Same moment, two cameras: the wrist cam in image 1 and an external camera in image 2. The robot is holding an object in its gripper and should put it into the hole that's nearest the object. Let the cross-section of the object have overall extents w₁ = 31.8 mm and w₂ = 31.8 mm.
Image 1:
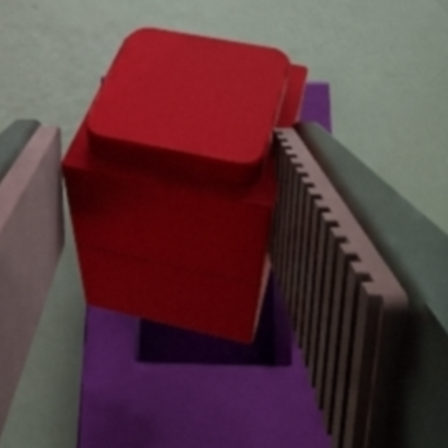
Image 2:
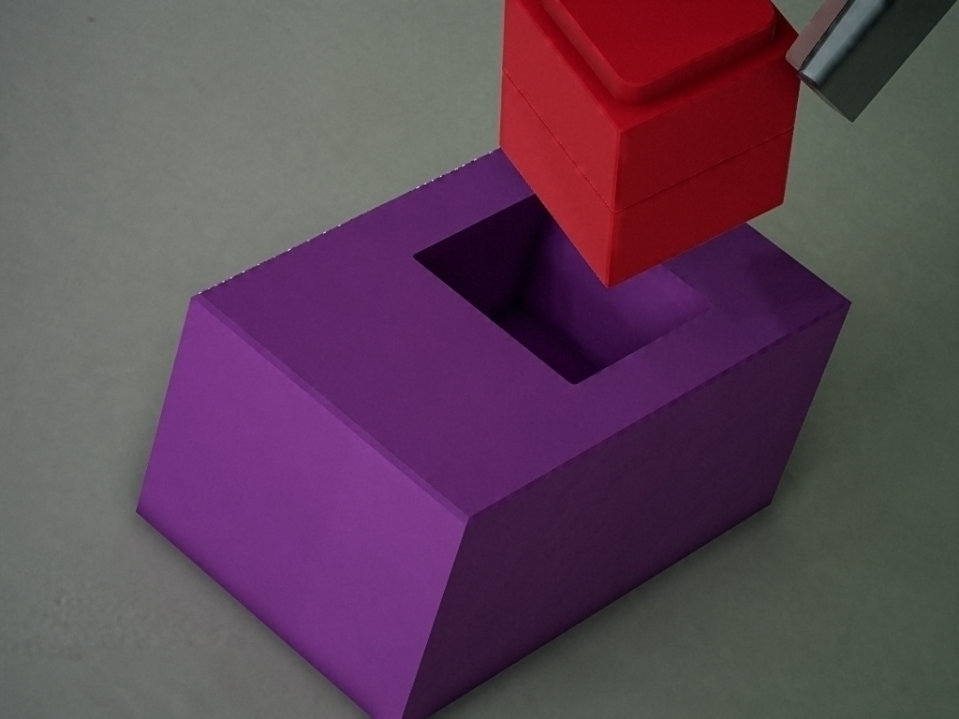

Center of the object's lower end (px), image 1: [188, 256]
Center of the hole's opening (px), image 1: [213, 286]
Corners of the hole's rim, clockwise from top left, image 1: [139, 212], [287, 216], [292, 366], [133, 362]
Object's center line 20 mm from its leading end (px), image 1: [190, 189]
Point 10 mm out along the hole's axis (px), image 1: [215, 276]
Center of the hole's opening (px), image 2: [564, 281]
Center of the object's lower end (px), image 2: [640, 173]
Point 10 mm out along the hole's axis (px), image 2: [580, 233]
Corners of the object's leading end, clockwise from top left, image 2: [497, 143], [672, 61], [785, 203], [607, 290]
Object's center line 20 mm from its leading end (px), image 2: [647, 92]
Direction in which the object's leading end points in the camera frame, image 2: [-0.02, 0.56, 0.83]
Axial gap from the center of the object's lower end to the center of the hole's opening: 26.5 mm
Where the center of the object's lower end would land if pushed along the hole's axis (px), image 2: [595, 303]
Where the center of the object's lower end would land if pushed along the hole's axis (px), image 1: [185, 287]
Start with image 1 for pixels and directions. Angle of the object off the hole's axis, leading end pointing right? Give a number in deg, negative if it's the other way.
1
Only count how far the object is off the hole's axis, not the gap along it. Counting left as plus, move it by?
-6.4 mm
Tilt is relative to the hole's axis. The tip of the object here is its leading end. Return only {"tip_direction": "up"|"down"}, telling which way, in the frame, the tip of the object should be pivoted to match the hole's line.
{"tip_direction": "up"}
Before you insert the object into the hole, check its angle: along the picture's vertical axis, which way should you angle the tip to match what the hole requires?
Up
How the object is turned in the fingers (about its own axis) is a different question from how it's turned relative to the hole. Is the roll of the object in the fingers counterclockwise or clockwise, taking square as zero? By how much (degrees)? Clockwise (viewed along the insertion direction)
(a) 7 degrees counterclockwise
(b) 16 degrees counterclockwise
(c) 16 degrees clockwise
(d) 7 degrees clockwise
c
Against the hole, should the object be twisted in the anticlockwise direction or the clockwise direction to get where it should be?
anticlockwise
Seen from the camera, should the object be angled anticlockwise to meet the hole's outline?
Yes
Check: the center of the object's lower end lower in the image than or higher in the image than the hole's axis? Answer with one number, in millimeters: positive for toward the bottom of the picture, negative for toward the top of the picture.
0.1
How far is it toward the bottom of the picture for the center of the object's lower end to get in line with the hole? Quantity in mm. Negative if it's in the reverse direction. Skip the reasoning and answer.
-0.1
